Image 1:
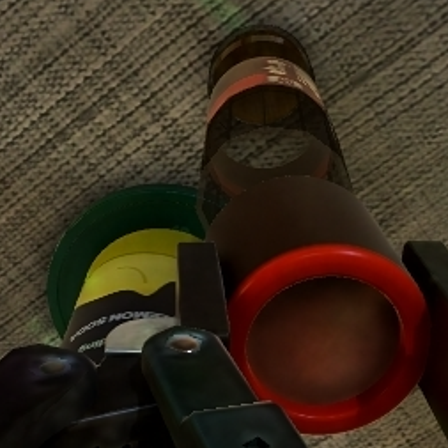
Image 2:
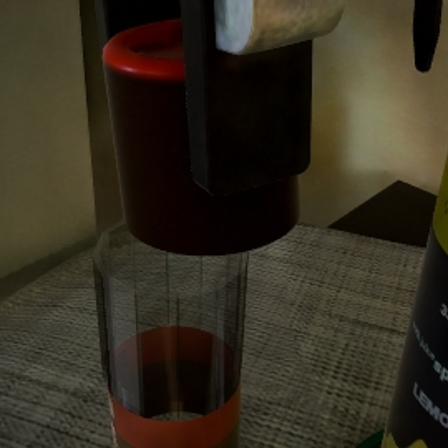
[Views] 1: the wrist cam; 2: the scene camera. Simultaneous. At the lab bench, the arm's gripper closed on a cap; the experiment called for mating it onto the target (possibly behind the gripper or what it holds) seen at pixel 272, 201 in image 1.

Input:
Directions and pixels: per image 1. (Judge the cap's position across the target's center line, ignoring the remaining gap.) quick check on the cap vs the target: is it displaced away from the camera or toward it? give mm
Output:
away from the camera, 12.4 mm

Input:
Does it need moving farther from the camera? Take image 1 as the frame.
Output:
No.

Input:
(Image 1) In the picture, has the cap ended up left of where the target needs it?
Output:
No

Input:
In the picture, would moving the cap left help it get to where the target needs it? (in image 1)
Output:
Yes

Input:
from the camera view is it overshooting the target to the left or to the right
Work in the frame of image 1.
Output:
to the right

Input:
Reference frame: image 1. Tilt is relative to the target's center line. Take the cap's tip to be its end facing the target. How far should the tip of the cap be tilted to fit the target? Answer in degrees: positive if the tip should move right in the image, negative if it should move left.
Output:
+5°

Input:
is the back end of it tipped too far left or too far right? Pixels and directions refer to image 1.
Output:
right

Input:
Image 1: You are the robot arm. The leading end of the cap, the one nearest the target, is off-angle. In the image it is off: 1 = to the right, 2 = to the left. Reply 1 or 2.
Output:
2
